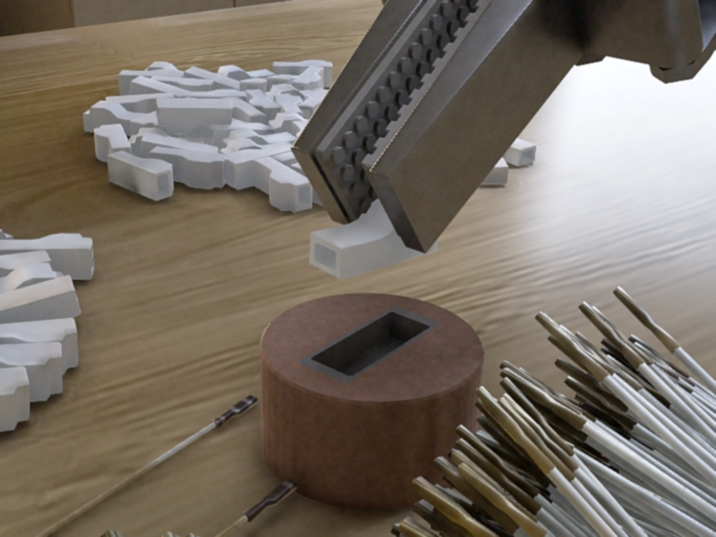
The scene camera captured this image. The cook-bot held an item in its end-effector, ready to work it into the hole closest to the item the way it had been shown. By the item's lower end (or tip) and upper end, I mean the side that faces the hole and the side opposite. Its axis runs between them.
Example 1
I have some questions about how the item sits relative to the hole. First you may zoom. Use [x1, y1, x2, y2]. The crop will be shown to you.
[240, 150, 530, 440]
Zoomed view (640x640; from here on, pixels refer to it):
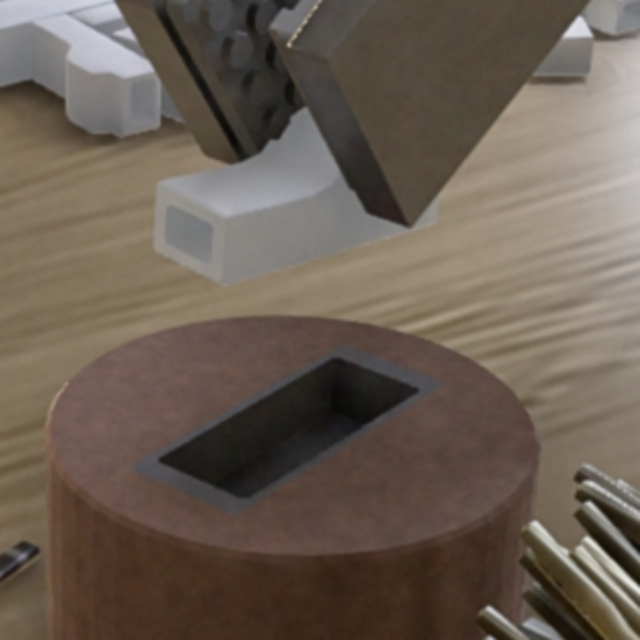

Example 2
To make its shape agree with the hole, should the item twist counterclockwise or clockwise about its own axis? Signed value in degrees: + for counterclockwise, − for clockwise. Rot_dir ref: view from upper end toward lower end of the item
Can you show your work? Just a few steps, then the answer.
Across its lower end, its midline runs from (261, 220) to (336, 255)
Matched to the hole, that would run from (255, 222) to (341, 253)
So it's rolled about 9° clockwise
Answer: +9

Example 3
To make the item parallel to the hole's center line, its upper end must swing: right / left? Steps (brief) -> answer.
Lower end at (298, 238)
10 mm back along its center line: (306, 134)
If it were straight, that would be at (302, 135)
The difference has a component of 4.0 px right
At about 11.26 px/mm, that's 4.0 / 11.26 = 0.4 mm
Its upper end leans asin(0.4 / 10) = 2° that way, so its lower end points left
Answer: Left

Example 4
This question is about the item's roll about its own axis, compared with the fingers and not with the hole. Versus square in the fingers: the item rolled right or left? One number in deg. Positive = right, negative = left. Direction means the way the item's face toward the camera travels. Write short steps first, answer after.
Across its lower end, its midline runs from (261, 220) to (336, 255)
Square in the fingers, that would run from (255, 222) to (341, 253)
So it's rolled about 8° left
Answer: -8

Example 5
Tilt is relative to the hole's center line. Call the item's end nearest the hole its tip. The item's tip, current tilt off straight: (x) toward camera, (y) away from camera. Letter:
x

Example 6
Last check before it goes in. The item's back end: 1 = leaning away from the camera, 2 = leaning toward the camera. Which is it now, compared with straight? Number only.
1
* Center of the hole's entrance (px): (292, 424)
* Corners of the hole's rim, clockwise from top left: (154, 460), (335, 356), (422, 389), (245, 500)
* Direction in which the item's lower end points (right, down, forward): [-0.07, 0.92, 0.38]
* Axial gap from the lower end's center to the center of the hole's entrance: 19.5 mm
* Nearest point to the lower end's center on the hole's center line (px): (300, 236)
